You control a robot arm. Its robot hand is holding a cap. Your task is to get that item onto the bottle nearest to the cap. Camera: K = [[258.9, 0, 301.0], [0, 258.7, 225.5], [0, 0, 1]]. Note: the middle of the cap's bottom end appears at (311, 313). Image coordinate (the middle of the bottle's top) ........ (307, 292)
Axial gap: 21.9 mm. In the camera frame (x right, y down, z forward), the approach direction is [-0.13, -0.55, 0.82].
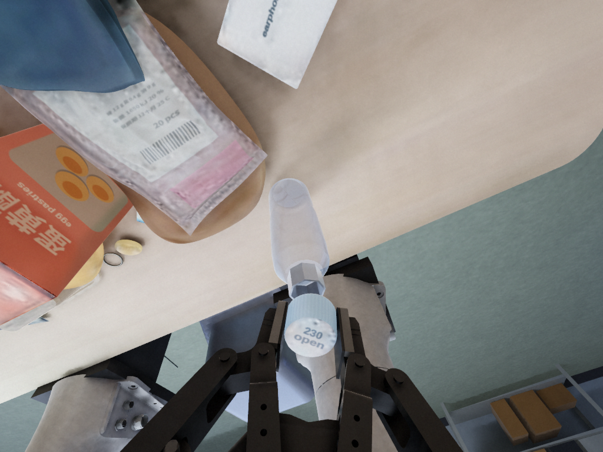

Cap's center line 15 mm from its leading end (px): (310, 329)
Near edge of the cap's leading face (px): (308, 292)
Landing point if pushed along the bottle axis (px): (306, 289)
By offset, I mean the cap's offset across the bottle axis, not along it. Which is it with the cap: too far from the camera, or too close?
Too close to the camera, 3.4 mm.
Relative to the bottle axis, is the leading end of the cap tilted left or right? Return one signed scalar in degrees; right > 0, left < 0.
9
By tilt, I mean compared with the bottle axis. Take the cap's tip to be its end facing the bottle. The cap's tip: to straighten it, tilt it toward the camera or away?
Toward, by 14°.
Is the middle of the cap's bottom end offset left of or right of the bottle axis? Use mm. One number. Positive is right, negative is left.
-0.1
